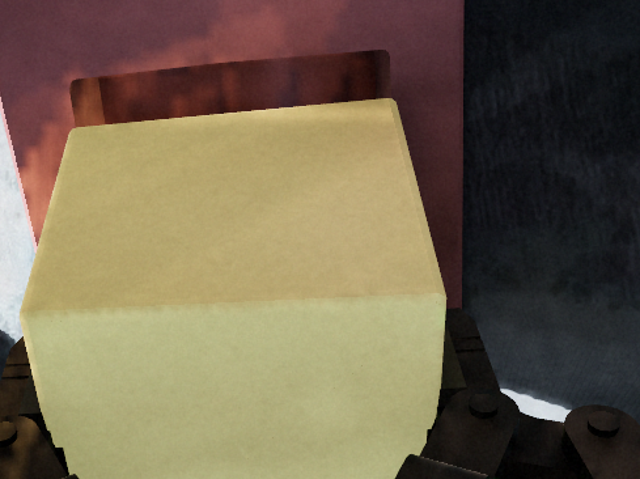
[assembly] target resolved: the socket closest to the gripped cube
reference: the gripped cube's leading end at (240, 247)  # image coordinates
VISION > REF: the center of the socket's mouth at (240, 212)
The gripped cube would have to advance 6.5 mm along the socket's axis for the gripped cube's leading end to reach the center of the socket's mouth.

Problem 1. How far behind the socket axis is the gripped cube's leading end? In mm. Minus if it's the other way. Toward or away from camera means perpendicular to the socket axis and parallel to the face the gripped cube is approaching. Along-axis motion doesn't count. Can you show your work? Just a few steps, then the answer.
Leading end at (240, 247), socket at (240, 212)
Gap along the axis ≈ 6.5 mm
Pushed straight in, it lands at (240, 234)
Its miss has a component of 22.9 px away from the viewer
Scale that way ≈ 3.65 px/mm
Offset = 22.9 / 3.65 = 6.3 mm
Final answer: 6.3

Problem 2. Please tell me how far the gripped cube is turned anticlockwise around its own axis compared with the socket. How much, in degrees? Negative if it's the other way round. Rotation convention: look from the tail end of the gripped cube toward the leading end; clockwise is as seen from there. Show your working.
Across its leading end, its midline runs from (87, 259) to (393, 235)
Matched to the socket, that would run from (88, 262) to (393, 232)
So it's rolled about 2° clockwise
Final answer: -2

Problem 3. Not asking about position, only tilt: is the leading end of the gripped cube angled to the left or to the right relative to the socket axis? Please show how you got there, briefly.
Leading end at (240, 247)
50 mm back along its center line: (244, 388)
If it were straight, that would be at (236, 369)
The difference has a component of 8.1 px to the right
At about 5.05 px/mm, that's 8.1 / 5.05 = 1.6 mm
Its tail end leans asin(1.6 / 50) = 2° that way, so its leading end points to the left
Final answer: left

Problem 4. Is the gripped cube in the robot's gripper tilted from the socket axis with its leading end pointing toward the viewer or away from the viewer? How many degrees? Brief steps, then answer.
If it were straight, the gripped cube would be seen about 29° from end-on
It's seen about 34° from end-on
Its tail end leans 34 - 29 = 5° away from the viewer, so its leading end points toward the viewer
Final answer: toward, 5°
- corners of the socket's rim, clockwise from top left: (57, 78), (389, 46), (398, 326), (115, 350)
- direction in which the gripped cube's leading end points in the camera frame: [-0.03, -0.59, 0.81]
